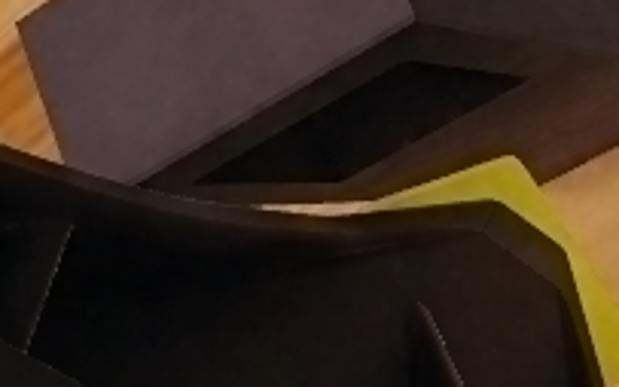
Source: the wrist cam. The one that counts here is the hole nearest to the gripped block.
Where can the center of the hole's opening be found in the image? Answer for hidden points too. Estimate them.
(368, 128)

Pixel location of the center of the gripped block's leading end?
(367, 239)

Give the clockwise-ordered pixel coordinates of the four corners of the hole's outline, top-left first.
(187, 184), (405, 60), (532, 77), (340, 182)

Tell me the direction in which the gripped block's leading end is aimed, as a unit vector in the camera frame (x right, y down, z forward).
[-0.54, -0.81, 0.23]

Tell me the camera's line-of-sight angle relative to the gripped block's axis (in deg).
77.2

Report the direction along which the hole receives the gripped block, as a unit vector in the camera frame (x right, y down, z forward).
[-0.38, -0.90, 0.21]

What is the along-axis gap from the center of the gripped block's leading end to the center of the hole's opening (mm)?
12.2

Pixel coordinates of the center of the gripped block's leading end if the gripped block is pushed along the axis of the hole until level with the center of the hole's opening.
(329, 143)

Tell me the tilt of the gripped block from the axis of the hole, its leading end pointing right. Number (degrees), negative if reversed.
-9.7

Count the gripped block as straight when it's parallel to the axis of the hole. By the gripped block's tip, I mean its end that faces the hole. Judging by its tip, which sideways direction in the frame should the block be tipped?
Right

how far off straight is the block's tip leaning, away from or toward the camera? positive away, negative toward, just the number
+2.5°

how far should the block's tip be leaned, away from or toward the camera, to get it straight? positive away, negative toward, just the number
-2.5°

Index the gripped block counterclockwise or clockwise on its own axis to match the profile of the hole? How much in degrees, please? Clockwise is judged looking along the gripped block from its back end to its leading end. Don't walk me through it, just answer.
13.5° clockwise
